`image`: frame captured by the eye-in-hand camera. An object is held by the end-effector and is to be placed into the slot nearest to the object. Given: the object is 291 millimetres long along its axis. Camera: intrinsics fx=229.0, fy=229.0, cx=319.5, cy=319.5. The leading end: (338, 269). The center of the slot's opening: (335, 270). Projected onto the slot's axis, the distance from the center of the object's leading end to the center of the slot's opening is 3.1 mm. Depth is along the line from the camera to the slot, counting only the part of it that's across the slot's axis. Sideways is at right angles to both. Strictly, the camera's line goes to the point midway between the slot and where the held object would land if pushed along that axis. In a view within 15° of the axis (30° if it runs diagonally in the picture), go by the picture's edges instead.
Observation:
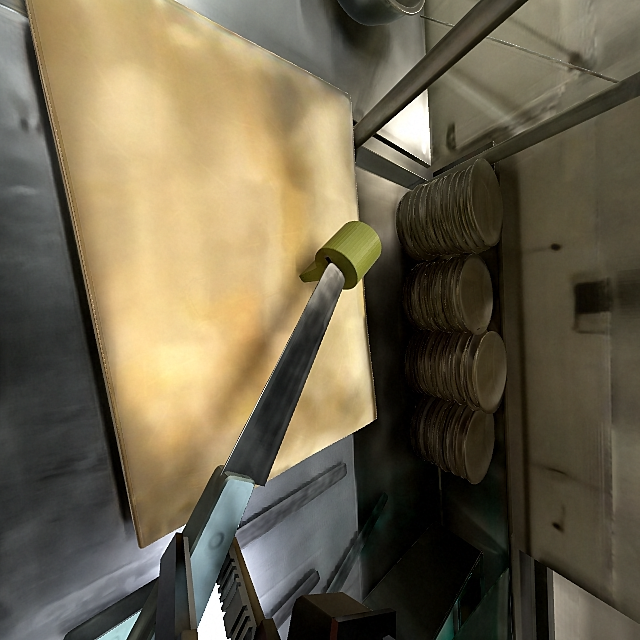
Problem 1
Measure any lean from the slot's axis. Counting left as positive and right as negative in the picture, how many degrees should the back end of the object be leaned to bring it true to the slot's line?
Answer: 14°
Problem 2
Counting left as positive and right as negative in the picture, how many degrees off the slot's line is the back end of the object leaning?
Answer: -14°
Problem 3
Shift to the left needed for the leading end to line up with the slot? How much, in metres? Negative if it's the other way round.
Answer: 0.0014
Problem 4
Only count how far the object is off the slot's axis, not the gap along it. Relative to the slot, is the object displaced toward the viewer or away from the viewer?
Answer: Toward the viewer
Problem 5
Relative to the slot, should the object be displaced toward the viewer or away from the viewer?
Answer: Away from the viewer
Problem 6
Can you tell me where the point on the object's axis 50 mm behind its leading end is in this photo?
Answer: (318, 314)
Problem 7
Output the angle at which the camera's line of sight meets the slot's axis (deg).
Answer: 53°
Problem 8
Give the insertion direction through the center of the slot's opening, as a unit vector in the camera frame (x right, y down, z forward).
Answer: [0.57, -0.70, 0.42]
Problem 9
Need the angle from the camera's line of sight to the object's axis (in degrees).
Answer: 51°
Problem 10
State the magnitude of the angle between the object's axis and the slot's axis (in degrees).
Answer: 14°
